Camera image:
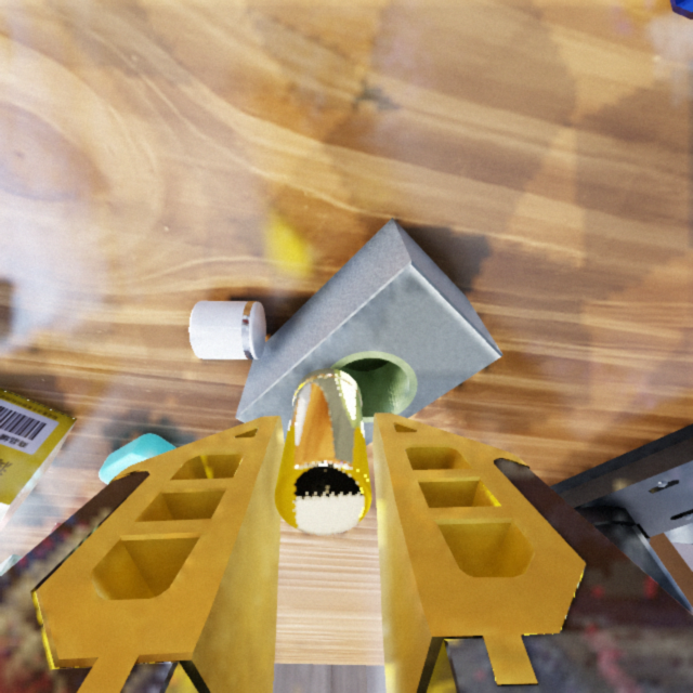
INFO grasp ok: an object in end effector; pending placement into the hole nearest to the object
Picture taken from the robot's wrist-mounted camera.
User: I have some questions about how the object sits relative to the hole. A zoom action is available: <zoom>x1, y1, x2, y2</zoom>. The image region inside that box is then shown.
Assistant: <zoom>90, 270, 420, 600</zoom>
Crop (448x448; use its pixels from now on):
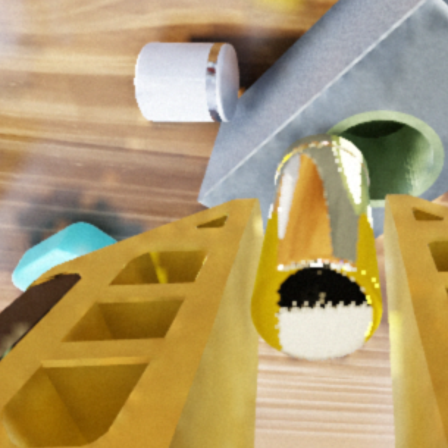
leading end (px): (322, 174)
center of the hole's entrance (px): (379, 162)
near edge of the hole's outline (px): (379, 119)
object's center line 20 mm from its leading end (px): (320, 229)
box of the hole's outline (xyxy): [324, 119, 433, 200]
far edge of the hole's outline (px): (378, 200)
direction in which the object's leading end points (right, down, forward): [-0.03, -0.39, 0.92]
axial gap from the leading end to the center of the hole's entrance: 4.3 mm
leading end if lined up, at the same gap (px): (380, 175)
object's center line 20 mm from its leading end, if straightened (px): (320, 245)
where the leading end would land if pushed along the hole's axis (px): (322, 162)
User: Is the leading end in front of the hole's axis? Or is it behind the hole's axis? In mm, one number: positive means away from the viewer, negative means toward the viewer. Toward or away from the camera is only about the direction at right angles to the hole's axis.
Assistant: -1.0
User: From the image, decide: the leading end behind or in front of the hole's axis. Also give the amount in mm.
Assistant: 1.0 mm in front
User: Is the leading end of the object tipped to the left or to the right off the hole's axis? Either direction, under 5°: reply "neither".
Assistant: neither
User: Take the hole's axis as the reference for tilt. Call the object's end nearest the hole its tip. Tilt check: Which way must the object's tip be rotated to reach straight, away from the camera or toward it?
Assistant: The tip must be rotated 13° toward the camera.
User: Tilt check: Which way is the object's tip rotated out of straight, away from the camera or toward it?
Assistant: The tip is rotated 13° away from the camera.
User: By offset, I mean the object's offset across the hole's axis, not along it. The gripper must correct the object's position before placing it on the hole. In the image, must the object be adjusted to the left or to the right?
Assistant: To the right
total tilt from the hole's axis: 13°
